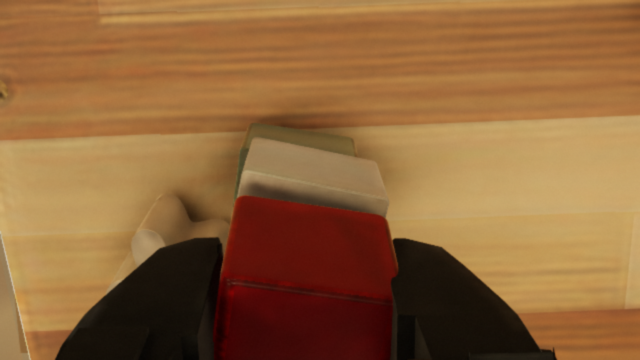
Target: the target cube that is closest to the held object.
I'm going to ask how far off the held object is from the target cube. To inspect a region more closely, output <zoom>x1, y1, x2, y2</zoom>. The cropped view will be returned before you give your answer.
<zoom>100, 10, 450, 360</zoom>
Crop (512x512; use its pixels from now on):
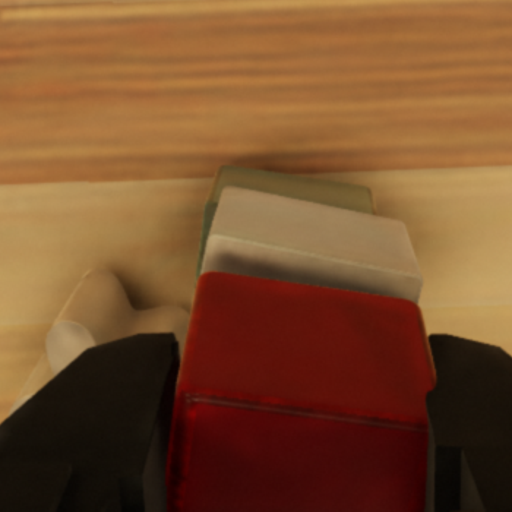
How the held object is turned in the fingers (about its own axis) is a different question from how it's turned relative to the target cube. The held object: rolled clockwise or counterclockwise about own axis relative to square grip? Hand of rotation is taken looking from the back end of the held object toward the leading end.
clockwise
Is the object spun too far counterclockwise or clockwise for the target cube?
Counterclockwise
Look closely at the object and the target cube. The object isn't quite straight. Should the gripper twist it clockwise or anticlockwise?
clockwise
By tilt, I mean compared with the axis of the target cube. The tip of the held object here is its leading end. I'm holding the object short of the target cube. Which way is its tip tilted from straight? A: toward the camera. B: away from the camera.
A
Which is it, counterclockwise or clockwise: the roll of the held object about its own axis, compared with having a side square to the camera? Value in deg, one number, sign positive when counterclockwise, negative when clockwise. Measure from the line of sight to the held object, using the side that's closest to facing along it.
-8
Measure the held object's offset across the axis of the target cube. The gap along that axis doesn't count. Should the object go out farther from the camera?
No
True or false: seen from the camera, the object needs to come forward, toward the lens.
True
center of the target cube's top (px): [295, 353]
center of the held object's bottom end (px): [293, 378]
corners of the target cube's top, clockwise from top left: [206, 232], [427, 277], [377, 465], [169, 426]
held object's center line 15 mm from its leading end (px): [292, 445]
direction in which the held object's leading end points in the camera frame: [-0.01, -0.43, 0.90]
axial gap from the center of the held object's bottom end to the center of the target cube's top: 0.0043 m
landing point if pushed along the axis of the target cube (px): [294, 365]
